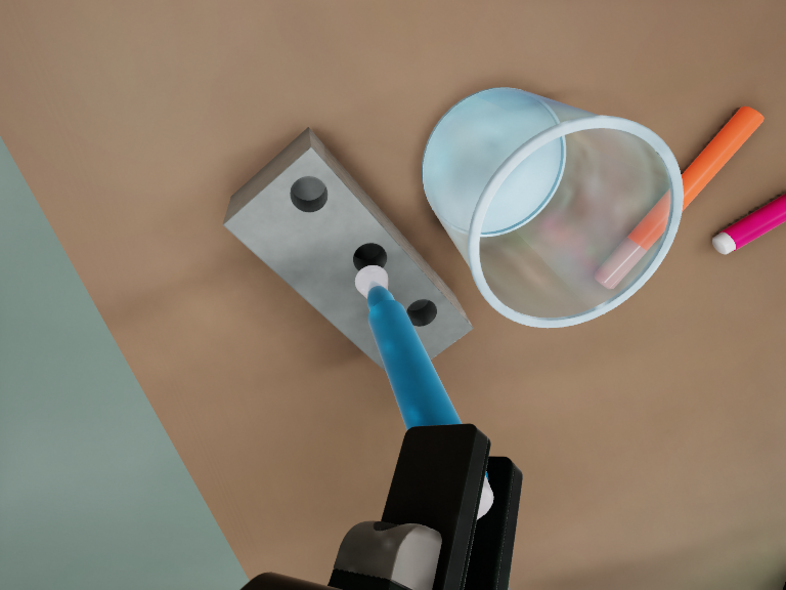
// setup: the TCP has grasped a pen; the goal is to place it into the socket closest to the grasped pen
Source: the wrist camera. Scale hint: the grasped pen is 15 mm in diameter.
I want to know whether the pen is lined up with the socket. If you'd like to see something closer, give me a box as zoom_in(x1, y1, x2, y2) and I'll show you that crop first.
zoom_in(270, 200, 450, 380)
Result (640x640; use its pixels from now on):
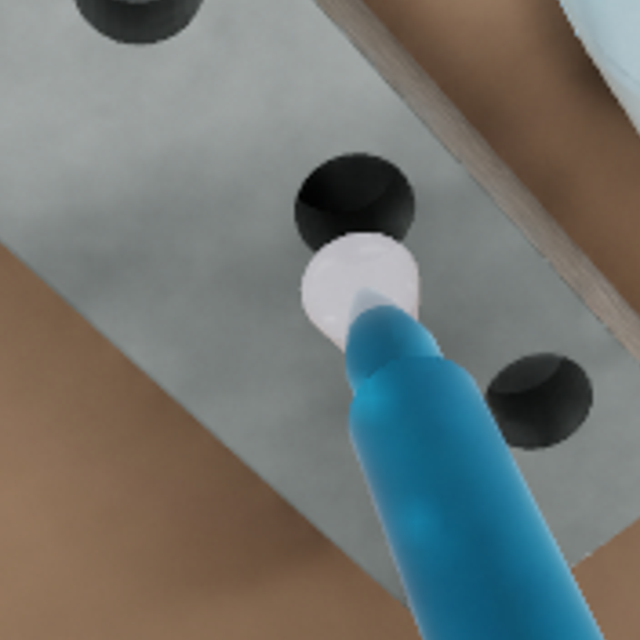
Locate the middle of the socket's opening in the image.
(355, 209)
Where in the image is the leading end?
(357, 280)
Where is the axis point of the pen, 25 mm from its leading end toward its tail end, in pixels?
(397, 373)
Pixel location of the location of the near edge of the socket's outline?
(338, 156)
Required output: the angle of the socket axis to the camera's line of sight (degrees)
27
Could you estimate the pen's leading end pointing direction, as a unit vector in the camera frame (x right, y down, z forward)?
[-0.22, -0.45, 0.87]
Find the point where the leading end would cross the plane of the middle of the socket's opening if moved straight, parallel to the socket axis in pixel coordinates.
(331, 190)
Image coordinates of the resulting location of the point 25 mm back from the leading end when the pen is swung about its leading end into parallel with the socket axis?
(387, 381)
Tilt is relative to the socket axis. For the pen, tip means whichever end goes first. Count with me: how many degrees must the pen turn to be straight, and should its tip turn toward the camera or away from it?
2 degrees, toward the camera.
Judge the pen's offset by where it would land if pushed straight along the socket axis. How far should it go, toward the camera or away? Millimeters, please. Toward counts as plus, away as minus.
-4.0 mm
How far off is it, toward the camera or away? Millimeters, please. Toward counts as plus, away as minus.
+4.0 mm
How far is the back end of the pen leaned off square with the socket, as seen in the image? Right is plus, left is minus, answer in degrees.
3°
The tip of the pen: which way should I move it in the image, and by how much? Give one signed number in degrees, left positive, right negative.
-3°
